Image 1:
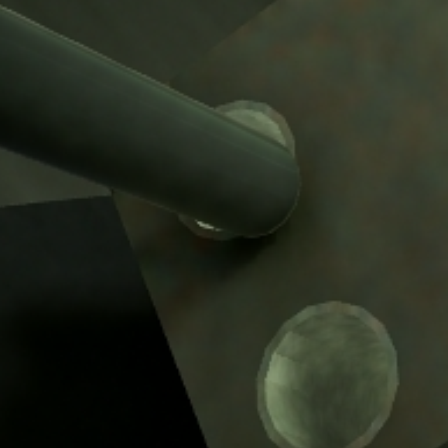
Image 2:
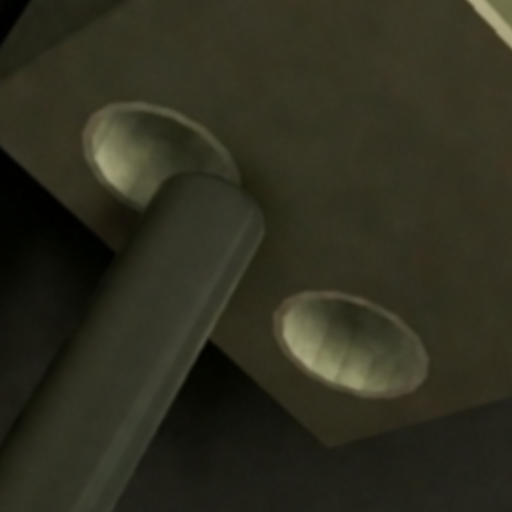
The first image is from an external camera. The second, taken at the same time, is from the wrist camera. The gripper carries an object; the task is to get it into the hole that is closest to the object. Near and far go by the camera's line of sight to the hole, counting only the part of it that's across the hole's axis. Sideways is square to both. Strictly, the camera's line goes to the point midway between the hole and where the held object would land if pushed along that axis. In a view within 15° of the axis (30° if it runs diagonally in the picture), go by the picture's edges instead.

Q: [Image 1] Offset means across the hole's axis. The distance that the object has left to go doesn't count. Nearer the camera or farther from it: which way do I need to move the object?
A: Farther from it.

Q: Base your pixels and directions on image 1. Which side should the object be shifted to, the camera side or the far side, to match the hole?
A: The far side, 6.5 mm.

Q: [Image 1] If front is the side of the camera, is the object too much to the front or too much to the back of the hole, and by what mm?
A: Too much to the front, 6.5 mm.

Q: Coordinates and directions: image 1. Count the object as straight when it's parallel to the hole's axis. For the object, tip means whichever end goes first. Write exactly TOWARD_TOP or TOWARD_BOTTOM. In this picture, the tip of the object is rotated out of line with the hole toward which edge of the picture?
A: TOWARD_TOP

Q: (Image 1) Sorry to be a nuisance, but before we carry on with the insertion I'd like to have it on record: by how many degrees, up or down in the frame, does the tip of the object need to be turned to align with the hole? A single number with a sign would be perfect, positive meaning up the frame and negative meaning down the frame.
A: -5°

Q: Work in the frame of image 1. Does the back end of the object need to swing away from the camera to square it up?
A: No
